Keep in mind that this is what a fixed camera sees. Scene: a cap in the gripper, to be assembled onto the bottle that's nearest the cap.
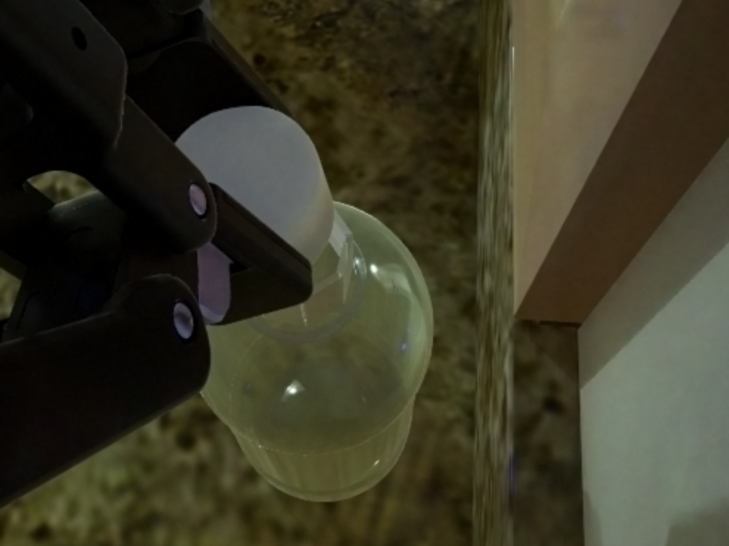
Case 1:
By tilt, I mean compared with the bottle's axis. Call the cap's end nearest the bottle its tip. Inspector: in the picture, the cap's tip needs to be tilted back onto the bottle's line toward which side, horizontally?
Left
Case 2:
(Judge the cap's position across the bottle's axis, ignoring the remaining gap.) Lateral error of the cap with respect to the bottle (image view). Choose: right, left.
Left
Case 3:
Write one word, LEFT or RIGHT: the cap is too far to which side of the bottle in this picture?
LEFT
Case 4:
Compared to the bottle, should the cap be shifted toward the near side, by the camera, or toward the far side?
Toward the near side, 4.8 mm.
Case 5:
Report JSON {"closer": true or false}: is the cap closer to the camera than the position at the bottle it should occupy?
{"closer": false}
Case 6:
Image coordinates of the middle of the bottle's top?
(292, 244)
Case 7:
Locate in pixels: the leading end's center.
(259, 218)
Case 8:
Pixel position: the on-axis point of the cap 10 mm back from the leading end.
(248, 195)
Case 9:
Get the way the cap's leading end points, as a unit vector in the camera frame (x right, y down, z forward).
[0.19, 0.39, 0.90]
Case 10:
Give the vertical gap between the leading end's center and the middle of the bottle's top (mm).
4.0
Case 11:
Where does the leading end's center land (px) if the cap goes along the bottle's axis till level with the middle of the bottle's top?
(261, 227)
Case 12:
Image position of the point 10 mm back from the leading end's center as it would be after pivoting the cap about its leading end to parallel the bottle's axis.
(253, 194)
